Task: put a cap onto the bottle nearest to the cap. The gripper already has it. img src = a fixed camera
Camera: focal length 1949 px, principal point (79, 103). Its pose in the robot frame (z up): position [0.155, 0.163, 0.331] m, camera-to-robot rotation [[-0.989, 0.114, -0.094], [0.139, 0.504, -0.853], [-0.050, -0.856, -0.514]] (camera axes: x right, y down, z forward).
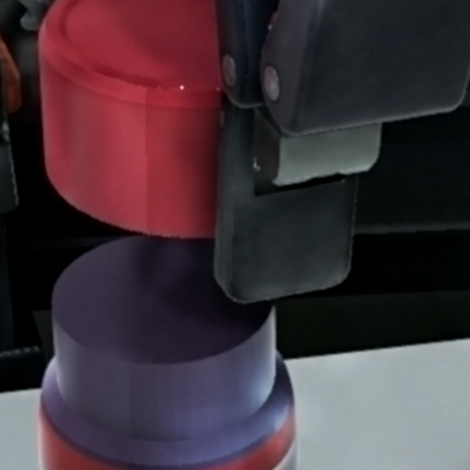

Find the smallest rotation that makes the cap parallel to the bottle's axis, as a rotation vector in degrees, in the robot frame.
[-3, 2, 0]
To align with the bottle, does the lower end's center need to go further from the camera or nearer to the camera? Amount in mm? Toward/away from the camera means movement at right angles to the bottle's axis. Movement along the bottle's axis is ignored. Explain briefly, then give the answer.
Lower end at (193, 161), bottle at (162, 295)
Gap along the axis ≈ 36.0 mm
Pushed straight on, it lands at (196, 326)
Its miss has a component of 32.0 px nearer to the camera
Scale that way ≈ 3.26 px/mm
Offset = 32.0 / 3.26 = 9.8 mm
=> 9.8 mm further
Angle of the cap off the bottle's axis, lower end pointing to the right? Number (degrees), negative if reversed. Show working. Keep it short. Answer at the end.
Lower end at (193, 161)
20 mm back along its center line: (192, 59)
If it were straight, that would be at (190, 62)
The difference has a component of 2.2 px to the right
At about 5.92 px/mm, that's 2.2 / 5.92 = 0.4 mm
Its top leans asin(0.4 / 20) = 1° that way, so its lower end points to the left
=> -1
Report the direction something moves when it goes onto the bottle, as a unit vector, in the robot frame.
[0.00, 0.00, -1.00]
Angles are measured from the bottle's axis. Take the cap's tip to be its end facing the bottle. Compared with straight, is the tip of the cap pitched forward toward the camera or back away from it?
The tip is pitched forward toward the camera.
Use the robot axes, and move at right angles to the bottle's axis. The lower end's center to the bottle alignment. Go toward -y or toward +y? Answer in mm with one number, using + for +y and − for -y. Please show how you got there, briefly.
Move to the right ≈ -6.2 mm, along [-0.99, 0.17, 0.00]
Move further from the camera ≈ 9.8 mm, along [-0.17, -0.99, 0.00]
y: -6.2 × 0.17 + 9.8 × -0.99 = -10.8 mm
=> -10.8
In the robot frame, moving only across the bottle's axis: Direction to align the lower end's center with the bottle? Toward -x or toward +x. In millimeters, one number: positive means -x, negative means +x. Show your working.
Move to the right ≈ -6.2 mm, along [-0.99, 0.17, 0.00]
Move further from the camera ≈ 9.8 mm, along [-0.17, -0.99, 0.00]
x: -6.2 × -0.99 + 9.8 × -0.17 = 4.5 mm
=> -4.5
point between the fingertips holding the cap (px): (223, 213)
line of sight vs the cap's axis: 60°
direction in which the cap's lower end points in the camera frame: [0.03, 0.88, 0.47]
